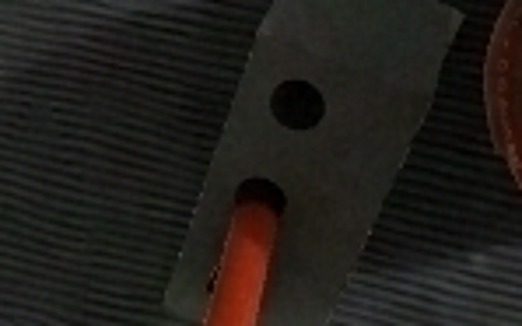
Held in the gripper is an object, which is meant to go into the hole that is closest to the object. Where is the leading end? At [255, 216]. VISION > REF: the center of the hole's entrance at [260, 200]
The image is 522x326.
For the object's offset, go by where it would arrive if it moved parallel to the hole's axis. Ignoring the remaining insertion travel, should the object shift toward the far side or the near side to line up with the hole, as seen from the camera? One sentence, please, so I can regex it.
It should shift toward the near side.
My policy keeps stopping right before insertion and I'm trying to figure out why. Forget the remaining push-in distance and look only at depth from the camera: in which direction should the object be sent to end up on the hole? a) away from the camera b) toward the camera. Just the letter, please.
b
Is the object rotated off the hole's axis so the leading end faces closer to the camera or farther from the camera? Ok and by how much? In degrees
closer, 1.0 degrees
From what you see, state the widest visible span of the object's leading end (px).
44 px
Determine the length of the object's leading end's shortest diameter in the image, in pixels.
35 px
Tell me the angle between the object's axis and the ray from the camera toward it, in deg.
36.7 degrees
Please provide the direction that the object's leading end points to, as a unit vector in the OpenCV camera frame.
[0.14, -0.57, 0.81]
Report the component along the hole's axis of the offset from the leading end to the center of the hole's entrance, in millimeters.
1.5 mm
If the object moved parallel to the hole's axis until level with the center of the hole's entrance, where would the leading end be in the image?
[257, 212]
